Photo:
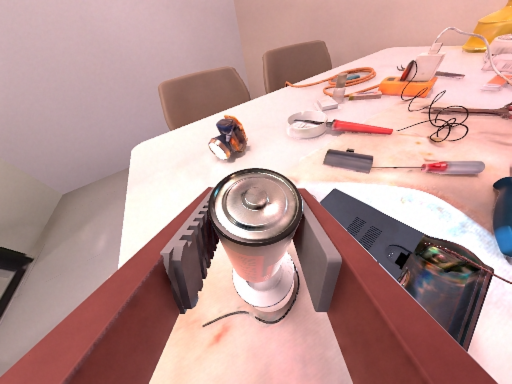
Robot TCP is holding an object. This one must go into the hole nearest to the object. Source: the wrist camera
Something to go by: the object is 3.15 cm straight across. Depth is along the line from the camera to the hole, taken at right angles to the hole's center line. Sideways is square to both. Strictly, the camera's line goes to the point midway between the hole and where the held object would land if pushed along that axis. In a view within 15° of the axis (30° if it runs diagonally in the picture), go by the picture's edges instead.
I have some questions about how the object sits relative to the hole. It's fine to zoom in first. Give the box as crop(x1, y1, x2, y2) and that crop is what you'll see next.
crop(170, 130, 390, 350)
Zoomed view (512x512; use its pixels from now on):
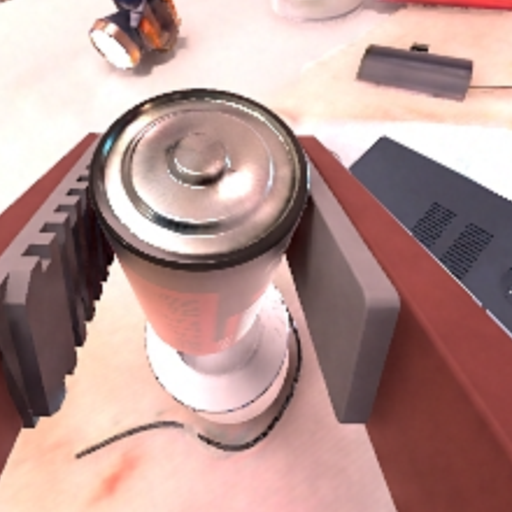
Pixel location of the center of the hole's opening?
(214, 323)
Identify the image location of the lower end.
(200, 288)
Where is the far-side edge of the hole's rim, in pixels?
(195, 283)
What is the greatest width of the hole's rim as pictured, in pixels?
98
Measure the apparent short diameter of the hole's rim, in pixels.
89
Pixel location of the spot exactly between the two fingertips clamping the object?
(200, 179)
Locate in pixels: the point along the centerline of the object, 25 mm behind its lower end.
(200, 250)
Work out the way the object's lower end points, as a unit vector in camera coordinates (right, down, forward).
[0.01, 0.63, 0.77]
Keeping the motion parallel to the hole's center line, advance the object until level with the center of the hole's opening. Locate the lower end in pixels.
(223, 337)
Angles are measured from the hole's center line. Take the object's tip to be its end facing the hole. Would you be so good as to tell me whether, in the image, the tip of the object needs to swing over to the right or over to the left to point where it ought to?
It needs to swing 7° over to the right.
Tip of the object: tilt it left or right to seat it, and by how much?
Right by 7°
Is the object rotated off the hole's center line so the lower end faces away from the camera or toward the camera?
away
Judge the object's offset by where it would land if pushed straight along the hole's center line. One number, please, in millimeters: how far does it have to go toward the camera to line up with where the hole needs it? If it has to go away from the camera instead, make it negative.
-6.0 mm
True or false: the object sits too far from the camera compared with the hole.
False
